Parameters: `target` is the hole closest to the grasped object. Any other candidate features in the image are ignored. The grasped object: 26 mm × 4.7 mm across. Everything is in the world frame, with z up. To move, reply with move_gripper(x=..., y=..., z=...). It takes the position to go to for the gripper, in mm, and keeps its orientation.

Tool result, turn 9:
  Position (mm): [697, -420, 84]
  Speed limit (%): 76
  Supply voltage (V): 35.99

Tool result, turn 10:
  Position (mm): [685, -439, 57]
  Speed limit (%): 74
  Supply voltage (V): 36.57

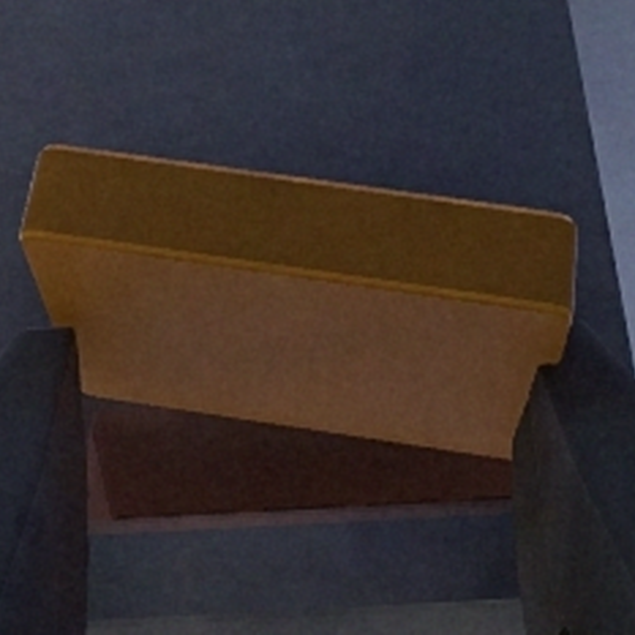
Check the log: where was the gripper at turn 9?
[697, -420, 84]
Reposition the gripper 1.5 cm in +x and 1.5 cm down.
move_gripper(x=700, y=-439, z=42)
